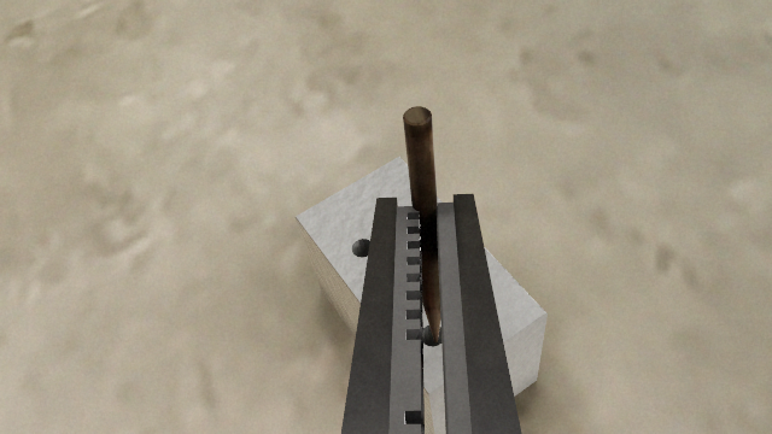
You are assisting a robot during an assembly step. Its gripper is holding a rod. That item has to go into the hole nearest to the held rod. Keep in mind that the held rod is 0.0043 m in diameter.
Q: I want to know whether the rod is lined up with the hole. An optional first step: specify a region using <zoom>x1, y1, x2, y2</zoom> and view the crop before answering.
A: <zoom>360, 240, 500, 380</zoom>
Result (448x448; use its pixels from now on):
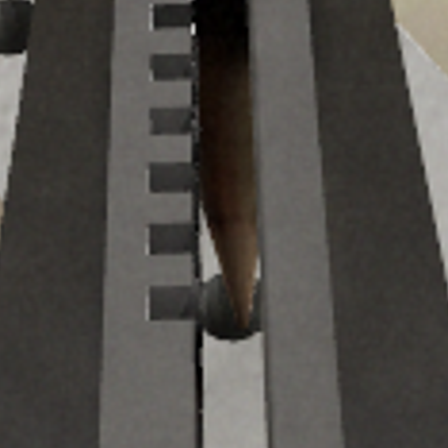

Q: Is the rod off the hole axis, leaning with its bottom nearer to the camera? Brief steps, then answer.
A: Bottom at (243, 324)
30 mm back along its center line: (221, 56)
If it were straight, that would be at (217, 95)
The difference has a component of 39.8 px further from the camera
At about 14.6 px/mm, that's 39.8 / 14.6 = 2.7 mm
Its tail end leans asin(2.7 / 30) = 5° that way, so its bottom points nearer to the camera
Final answer: Yes

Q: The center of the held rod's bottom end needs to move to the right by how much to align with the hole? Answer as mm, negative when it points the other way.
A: -0.6

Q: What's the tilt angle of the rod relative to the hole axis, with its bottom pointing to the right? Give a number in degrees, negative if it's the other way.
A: -1

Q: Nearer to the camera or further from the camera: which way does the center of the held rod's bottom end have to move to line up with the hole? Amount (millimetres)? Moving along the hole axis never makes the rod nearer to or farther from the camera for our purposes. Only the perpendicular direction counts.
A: 1.6 mm further

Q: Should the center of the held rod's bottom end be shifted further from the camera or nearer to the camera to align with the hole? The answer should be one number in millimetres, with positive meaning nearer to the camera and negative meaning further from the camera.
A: -1.6

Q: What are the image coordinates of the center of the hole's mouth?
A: (232, 306)

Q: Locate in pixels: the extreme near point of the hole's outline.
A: (236, 342)

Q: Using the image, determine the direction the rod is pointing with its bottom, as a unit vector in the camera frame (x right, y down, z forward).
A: [0.10, 0.65, 0.75]

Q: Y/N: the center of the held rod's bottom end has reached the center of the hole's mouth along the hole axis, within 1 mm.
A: Yes

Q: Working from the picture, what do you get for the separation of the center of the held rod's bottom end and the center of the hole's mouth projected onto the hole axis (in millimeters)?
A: 0.3

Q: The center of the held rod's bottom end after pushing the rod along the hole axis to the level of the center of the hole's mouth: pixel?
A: (243, 326)
